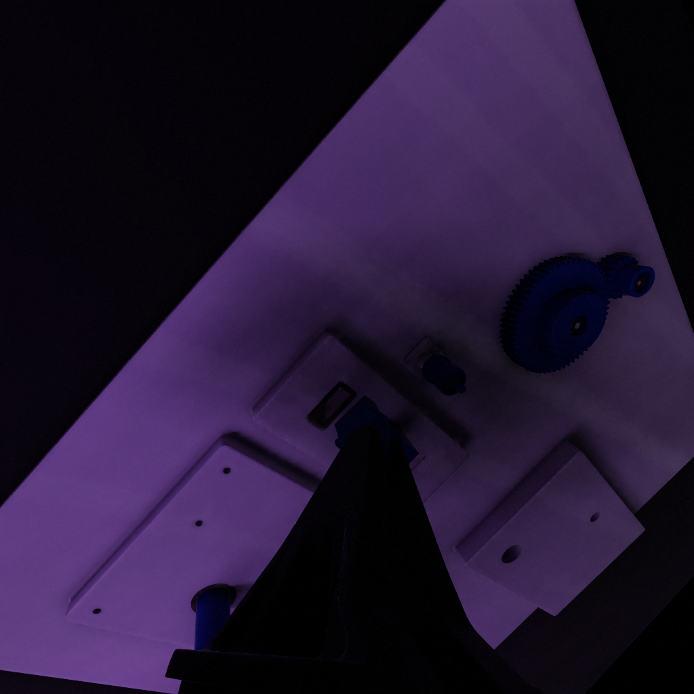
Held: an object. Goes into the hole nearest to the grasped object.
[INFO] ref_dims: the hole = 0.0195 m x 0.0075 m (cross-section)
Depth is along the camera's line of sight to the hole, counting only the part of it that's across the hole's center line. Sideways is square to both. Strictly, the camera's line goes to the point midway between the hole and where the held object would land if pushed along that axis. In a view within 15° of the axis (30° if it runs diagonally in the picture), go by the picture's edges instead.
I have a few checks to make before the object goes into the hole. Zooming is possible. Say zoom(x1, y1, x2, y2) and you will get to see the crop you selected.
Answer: zoom(300, 350, 400, 450)
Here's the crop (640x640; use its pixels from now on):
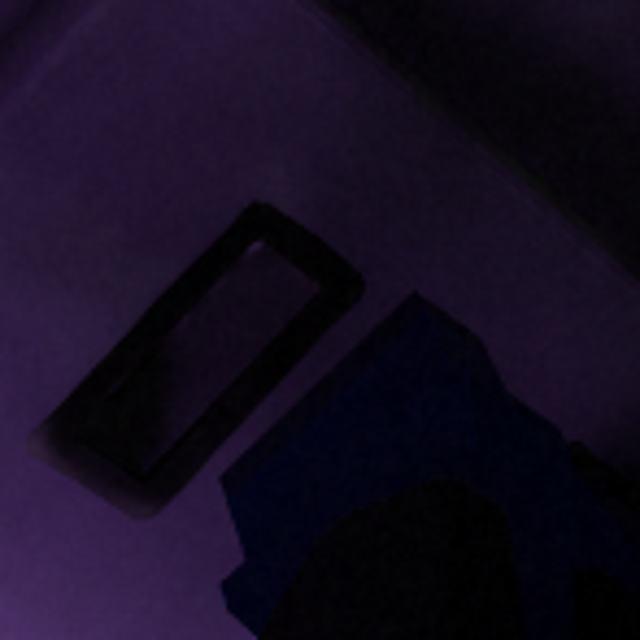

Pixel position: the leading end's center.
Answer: (348, 407)

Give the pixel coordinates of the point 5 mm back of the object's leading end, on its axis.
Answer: (369, 457)

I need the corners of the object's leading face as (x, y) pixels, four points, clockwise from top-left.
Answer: (216, 477), (414, 290), (481, 337), (285, 519)

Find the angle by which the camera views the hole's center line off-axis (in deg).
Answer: 35

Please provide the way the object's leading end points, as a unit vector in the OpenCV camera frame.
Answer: [-0.24, -0.48, 0.84]

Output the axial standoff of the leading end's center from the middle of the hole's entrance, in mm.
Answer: 15.7

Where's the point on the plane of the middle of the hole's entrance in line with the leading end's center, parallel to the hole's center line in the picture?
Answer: (275, 291)

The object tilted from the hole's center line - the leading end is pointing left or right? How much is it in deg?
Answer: 6° right

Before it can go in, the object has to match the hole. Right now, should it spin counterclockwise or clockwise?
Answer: clockwise

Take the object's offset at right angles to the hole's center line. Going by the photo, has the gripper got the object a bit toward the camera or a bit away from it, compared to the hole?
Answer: A bit toward the camera, 2.0 mm.

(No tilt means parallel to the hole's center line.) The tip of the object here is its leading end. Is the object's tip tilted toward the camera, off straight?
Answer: Yes.

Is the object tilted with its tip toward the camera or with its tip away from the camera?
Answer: It's tilted 5° with its tip toward the camera.

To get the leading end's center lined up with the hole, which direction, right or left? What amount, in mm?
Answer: 7.1 mm left

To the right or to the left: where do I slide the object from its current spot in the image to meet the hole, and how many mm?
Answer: To the left, 7.1 mm
